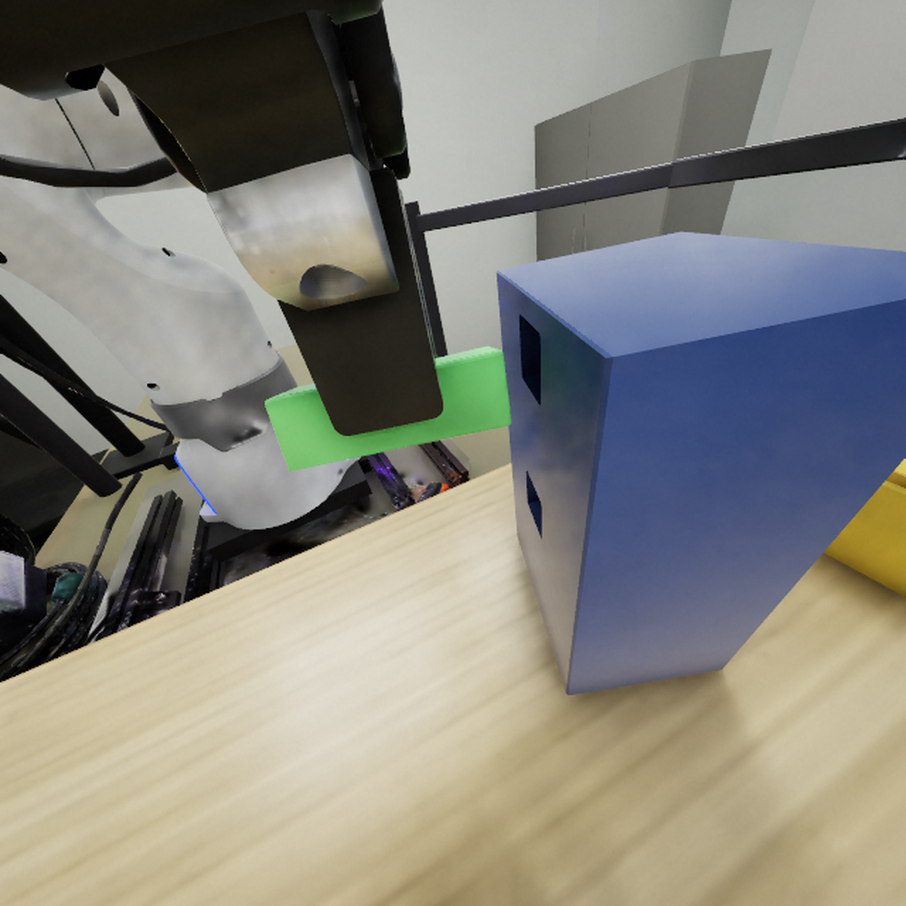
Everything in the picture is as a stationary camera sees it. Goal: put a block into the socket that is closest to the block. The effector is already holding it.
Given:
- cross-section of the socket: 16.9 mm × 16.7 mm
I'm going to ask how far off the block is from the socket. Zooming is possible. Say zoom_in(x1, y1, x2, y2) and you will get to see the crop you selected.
zoom_in(220, 280, 590, 650)
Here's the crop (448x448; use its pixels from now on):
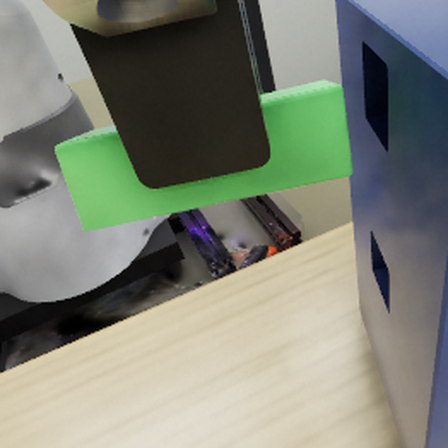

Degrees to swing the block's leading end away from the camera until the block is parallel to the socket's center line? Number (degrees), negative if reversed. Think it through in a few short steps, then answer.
If it were straight, the block would be seen about 81° from end-on
It's seen about 81° from end-on
Its back end leans 81 - 81 = 0°
=> 0

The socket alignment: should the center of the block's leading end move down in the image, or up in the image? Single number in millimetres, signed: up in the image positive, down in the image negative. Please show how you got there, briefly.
Leading end at [340, 124], socket at [374, 95]
Gap along the axis ≈ 8.0 mm
Pushed straight in, it lands at [383, 116]
Its miss has a component of 22.2 px down in the image
Scale that way ≈ 5.46 px/mm
Offset = 22.2 / 5.46 = 4.1 mm
=> 4.1

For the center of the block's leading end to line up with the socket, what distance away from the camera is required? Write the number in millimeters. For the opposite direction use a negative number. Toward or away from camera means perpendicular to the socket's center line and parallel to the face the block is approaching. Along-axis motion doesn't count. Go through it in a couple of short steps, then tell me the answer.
Leading end at [340, 124], socket at [374, 95]
Gap along the axis ≈ 8.0 mm
Pushed straight in, it lands at [383, 116]
Its miss has a component of 6.0 px towards the camera
Scale that way ≈ 1.36 px/mm
Offset = 6.0 / 1.36 = 4.4 mm
=> 4.4

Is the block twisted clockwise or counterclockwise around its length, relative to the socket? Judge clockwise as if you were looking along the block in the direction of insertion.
Counterclockwise

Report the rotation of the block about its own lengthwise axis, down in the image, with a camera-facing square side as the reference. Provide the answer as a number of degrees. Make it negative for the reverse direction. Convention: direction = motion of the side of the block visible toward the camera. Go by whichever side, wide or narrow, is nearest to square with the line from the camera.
11

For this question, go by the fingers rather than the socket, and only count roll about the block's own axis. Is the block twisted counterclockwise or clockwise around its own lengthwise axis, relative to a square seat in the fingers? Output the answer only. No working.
Counterclockwise
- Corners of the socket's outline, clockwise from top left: [361, 39], [387, 65], [388, 154], [365, 117]
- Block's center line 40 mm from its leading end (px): [130, 167]
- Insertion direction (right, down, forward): [0.98, -0.19, -0.03]
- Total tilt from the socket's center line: 0 degrees
